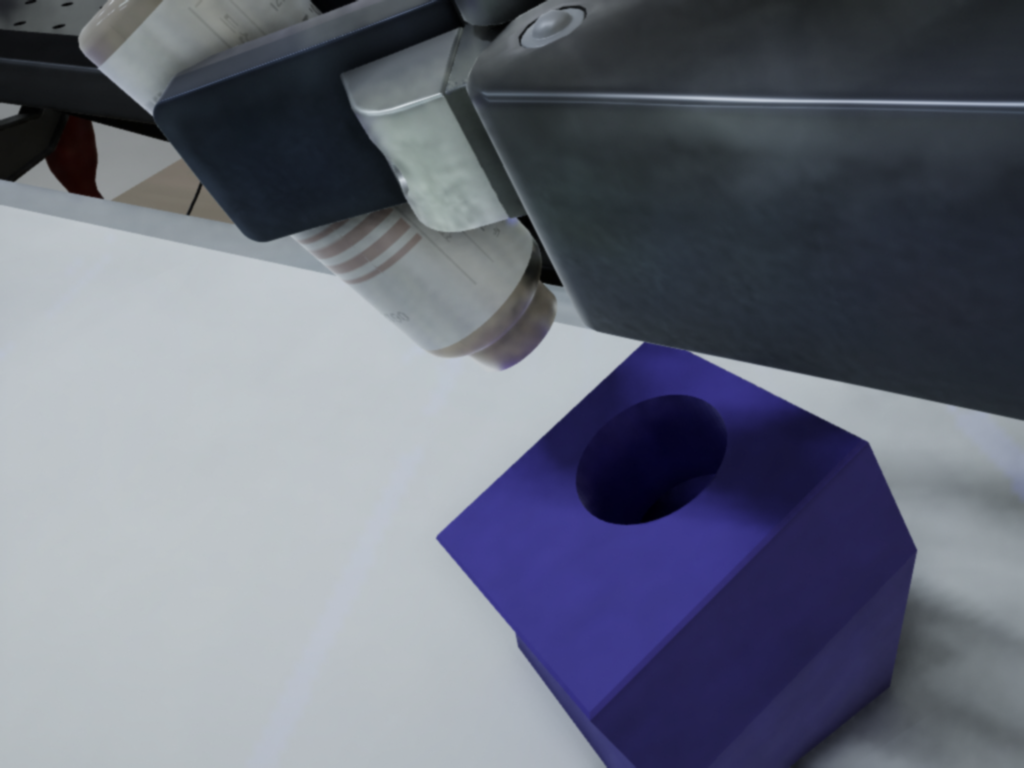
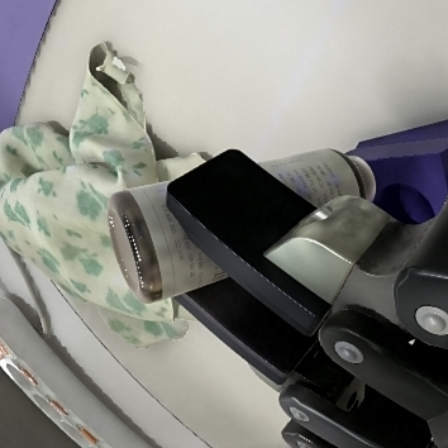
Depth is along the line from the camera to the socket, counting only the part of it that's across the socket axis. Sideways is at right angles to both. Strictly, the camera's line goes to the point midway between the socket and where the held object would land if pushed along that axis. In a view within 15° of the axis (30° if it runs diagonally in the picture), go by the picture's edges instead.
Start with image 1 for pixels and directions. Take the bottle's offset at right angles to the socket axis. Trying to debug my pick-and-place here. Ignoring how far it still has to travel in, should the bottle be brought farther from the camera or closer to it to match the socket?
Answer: Closer
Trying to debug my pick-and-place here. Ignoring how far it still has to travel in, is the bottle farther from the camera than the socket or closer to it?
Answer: Farther
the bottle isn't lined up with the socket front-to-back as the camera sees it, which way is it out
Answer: back, away from the camera
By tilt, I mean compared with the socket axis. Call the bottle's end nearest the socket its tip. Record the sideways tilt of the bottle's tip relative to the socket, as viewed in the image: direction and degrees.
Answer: Right, 9°
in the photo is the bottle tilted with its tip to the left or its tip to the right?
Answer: right
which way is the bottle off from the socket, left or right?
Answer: left
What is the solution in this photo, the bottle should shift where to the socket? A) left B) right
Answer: B
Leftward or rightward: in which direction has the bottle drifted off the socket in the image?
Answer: Leftward
